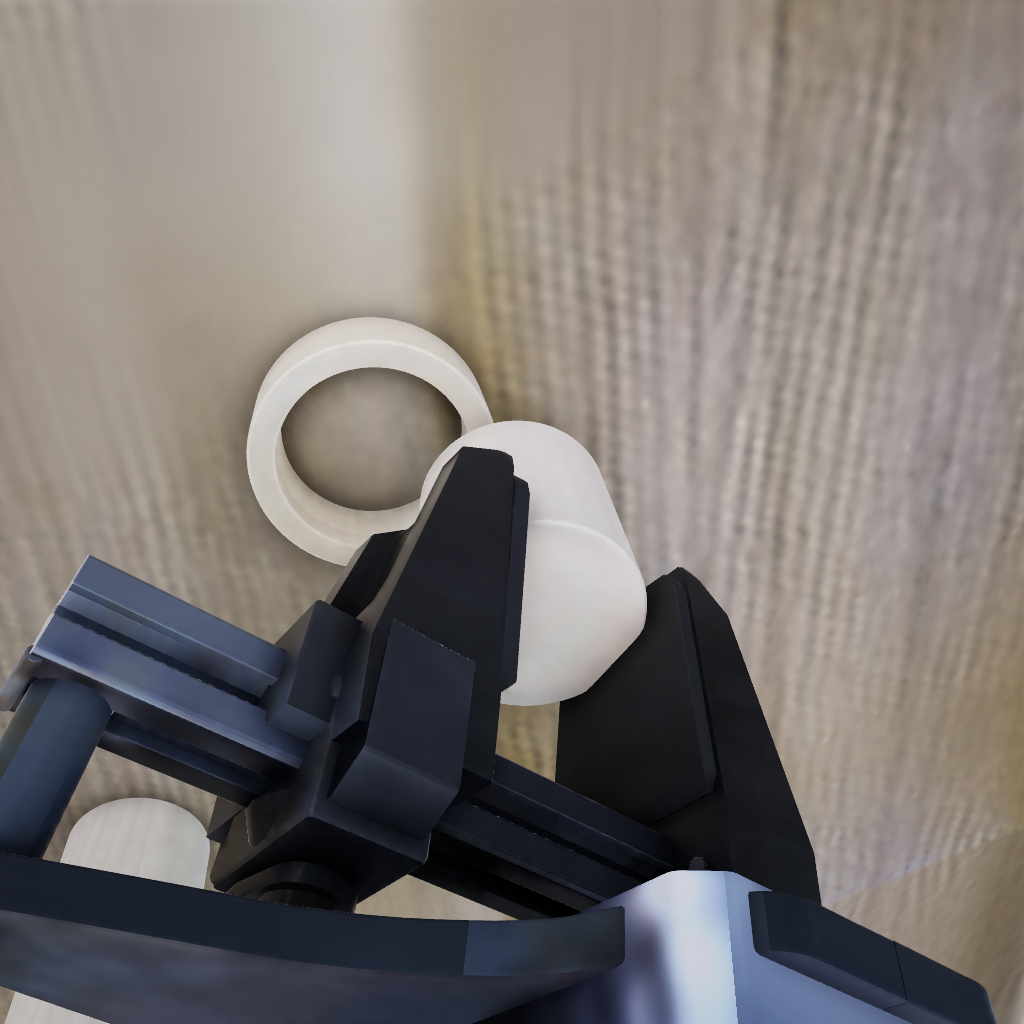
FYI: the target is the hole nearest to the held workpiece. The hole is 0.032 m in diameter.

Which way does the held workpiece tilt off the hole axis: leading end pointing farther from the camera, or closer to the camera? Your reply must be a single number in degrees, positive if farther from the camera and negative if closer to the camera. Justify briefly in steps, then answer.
Leading end at [513, 505]
30 mm back along its center line: [535, 616]
If it were straight, that would be at [551, 607]
The difference has a component of 5.2 px farther from the camera
At about 6.44 px/mm, that's 5.2 / 6.44 = 0.8 mm
Its tail end leans asin(0.8 / 30) = 2° that way, so its leading end points closer to the camera
Final answer: -2
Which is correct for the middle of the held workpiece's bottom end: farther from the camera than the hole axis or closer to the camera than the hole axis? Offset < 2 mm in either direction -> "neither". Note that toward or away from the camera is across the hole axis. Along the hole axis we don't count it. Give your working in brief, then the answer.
Leading end at [513, 505], hole at [375, 462]
Gap along the axis ≈ 15.1 mm
Pushed straight in, it lands at [498, 467]
Its miss has a component of 32.0 px farther from the camera
Scale that way ≈ 5.38 px/mm
Offset = 32.0 / 5.38 = 5.9 mm
Final answer: Farther
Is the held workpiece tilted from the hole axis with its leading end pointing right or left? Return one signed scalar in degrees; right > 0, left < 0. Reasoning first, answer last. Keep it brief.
Leading end at [513, 505]
30 mm back along its center line: [535, 616]
If it were straight, that would be at [551, 607]
The difference has a component of 17.2 px left
At about 7.74 px/mm, that's 17.2 / 7.74 = 2.2 mm
Its tail end leans asin(2.2 / 30) = 4° that way, so its leading end points right
Final answer: +4
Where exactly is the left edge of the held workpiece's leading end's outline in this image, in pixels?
[421, 523]
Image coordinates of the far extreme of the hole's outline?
[397, 545]
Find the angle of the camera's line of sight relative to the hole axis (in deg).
23
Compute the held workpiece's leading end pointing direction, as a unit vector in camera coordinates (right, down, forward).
[-0.10, -0.48, 0.87]
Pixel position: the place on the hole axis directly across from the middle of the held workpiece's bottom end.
[378, 501]
